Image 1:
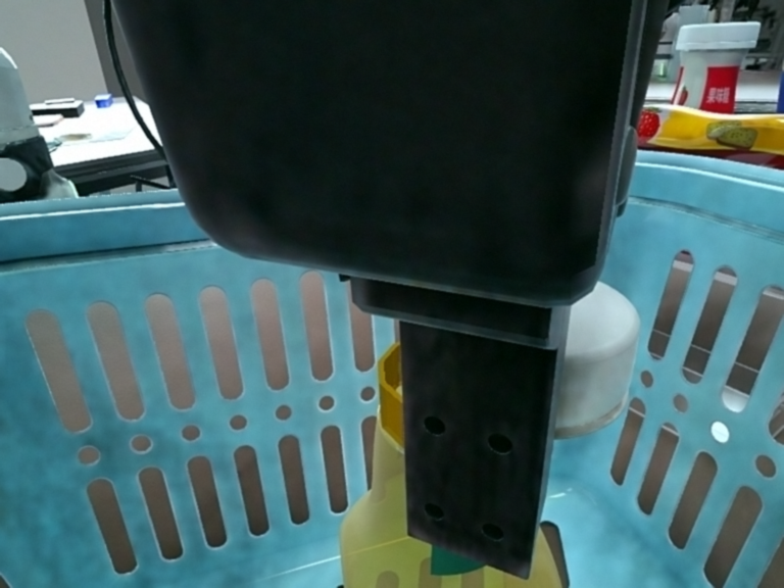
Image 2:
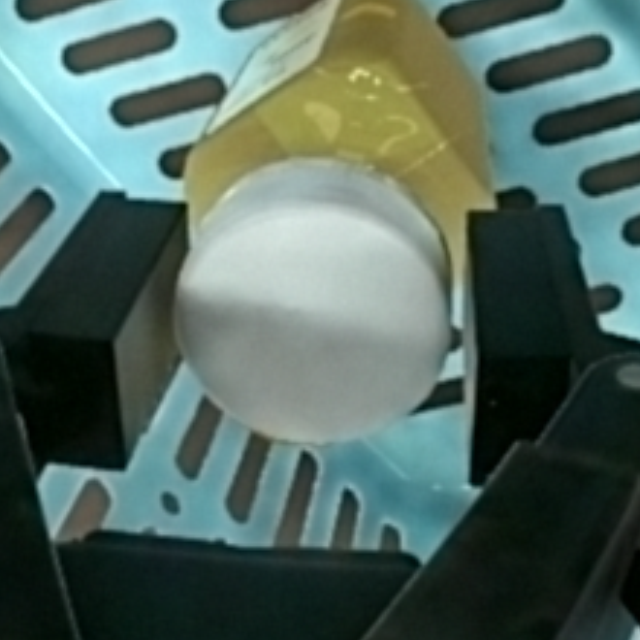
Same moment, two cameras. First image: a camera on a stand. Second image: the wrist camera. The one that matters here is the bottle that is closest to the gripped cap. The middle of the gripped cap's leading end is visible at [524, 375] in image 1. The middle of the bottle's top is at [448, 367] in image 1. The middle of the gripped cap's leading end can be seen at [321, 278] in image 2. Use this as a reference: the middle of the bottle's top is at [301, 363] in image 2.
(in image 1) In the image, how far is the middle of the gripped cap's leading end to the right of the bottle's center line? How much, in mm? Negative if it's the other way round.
16.5
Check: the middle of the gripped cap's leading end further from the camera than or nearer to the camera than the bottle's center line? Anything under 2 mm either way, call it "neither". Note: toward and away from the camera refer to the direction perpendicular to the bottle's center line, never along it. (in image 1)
nearer
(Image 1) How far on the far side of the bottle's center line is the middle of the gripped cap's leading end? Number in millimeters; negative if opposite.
-7.9
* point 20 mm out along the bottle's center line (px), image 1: [449, 289]
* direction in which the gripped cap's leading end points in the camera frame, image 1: [0.04, 0.90, 0.44]
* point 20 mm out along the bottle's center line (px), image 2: [285, 431]
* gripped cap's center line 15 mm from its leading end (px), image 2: [311, 325]
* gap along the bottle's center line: 5.0 mm
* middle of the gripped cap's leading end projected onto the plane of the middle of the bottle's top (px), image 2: [324, 264]
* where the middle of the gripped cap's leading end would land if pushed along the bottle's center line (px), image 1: [522, 395]
